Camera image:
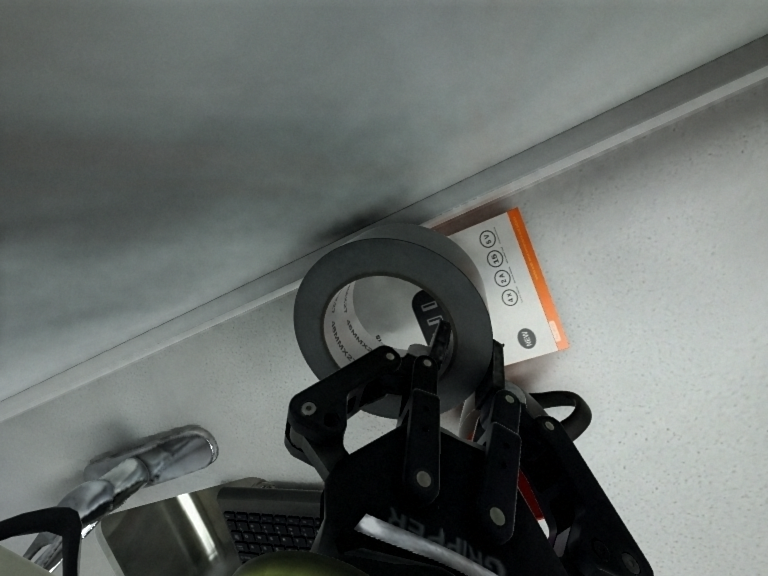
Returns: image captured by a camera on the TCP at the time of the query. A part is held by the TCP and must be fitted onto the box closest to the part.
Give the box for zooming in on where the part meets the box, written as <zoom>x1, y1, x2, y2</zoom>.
<zoom>200, 40, 670, 510</zoom>
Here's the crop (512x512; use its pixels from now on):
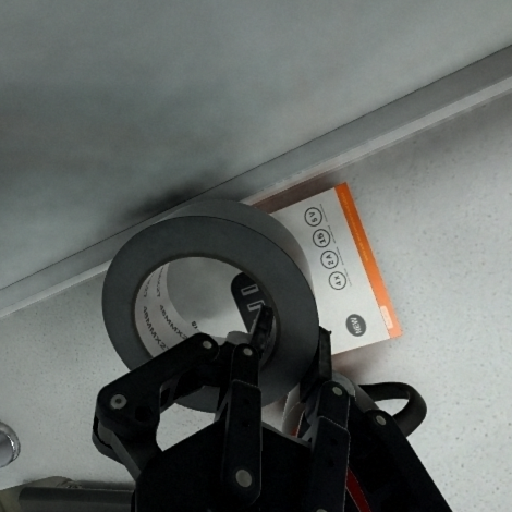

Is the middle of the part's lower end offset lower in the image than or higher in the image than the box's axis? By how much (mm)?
22.2 mm higher

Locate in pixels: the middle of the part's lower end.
(220, 287)

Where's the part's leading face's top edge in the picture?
(217, 199)

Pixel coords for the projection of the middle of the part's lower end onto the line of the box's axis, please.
(250, 321)

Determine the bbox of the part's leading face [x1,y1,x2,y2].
[139, 200, 312, 361]

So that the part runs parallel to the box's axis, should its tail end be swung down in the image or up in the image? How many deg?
11.1 degrees up

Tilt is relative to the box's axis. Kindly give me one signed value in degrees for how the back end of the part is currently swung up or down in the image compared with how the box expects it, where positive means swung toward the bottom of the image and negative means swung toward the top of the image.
+11.1°

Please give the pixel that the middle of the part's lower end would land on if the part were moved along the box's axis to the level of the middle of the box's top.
(230, 273)

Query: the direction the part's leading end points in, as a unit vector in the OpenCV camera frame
[0.25, -0.35, 0.91]

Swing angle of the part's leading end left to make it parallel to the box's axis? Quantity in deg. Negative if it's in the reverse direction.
2.3

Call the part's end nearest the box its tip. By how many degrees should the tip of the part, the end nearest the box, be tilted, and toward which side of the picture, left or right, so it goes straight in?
2.3° to the left

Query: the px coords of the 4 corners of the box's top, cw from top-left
(125, 271), (347, 180), (403, 335), (179, 398)

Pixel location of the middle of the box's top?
(254, 301)

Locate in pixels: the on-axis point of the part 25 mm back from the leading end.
(212, 304)

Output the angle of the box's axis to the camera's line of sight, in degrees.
14.9
